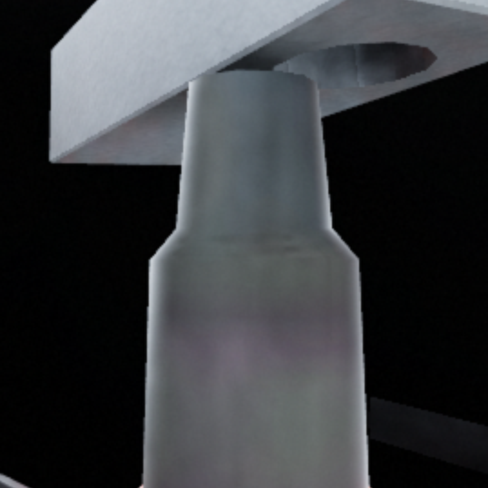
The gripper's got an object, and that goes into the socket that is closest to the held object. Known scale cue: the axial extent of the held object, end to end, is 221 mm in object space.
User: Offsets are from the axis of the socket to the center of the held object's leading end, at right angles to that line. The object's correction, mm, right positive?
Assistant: 11.1 mm
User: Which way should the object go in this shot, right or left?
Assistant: It should go right.
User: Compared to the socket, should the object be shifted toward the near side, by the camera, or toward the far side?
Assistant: Toward the far side, 4.9 mm.
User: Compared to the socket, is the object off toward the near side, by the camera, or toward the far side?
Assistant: Toward the near side, 4.9 mm.
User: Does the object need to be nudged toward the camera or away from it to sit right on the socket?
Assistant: Away from it
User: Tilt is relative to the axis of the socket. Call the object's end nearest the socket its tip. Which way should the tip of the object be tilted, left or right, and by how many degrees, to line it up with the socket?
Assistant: Left, 3 degrees
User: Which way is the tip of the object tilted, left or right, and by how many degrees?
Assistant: Right, 3 degrees
